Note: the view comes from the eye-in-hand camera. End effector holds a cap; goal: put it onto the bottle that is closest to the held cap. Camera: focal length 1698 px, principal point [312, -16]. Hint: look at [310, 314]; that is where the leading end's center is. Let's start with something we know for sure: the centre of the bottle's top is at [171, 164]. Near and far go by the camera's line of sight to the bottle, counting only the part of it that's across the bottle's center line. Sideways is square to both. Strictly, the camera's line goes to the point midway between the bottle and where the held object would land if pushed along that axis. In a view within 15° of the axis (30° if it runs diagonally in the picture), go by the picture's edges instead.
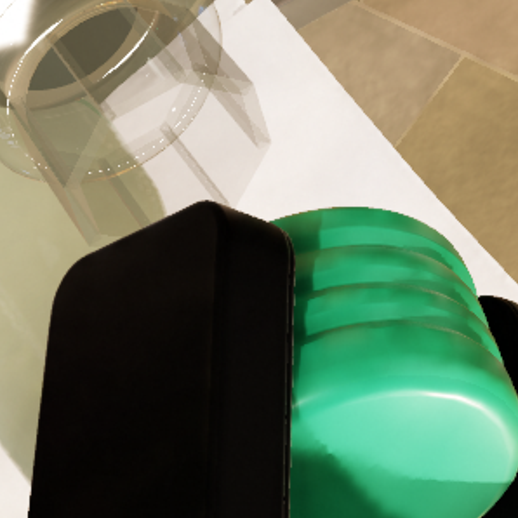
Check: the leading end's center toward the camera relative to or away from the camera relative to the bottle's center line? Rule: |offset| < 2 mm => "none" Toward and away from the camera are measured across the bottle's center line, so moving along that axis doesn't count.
none
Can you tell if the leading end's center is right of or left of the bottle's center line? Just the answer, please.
right
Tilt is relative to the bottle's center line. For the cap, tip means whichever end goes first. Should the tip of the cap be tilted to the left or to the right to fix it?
The tip should be tilted to the left.
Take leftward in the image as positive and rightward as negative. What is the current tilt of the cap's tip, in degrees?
-16°
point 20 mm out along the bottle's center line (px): [278, 306]
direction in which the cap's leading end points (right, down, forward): [-0.23, -0.62, 0.75]
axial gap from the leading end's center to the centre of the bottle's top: 22.8 mm
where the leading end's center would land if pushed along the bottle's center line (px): [184, 151]
